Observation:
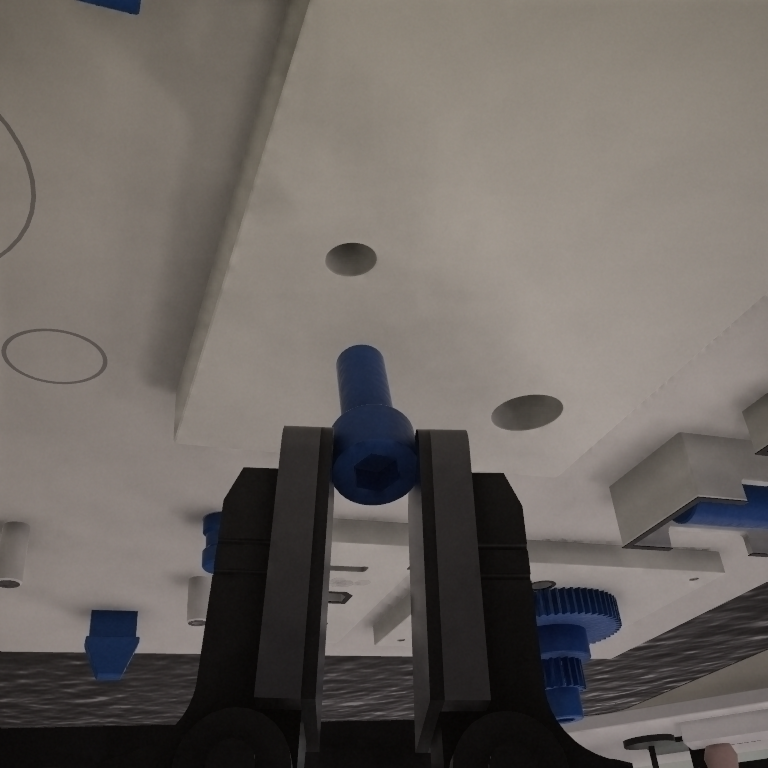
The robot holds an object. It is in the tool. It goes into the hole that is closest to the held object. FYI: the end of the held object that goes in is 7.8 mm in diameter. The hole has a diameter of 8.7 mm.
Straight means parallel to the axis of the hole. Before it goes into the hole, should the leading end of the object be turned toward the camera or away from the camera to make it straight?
toward

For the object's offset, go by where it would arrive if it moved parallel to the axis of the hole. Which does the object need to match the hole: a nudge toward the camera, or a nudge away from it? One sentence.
It needs a nudge away from the camera.

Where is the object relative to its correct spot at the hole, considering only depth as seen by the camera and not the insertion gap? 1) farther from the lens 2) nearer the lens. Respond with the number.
2

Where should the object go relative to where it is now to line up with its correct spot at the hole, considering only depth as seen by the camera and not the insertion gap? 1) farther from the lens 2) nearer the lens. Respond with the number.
1

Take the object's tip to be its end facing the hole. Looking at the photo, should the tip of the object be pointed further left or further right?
It should be pointed further right.

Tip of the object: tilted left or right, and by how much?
Left by 2°
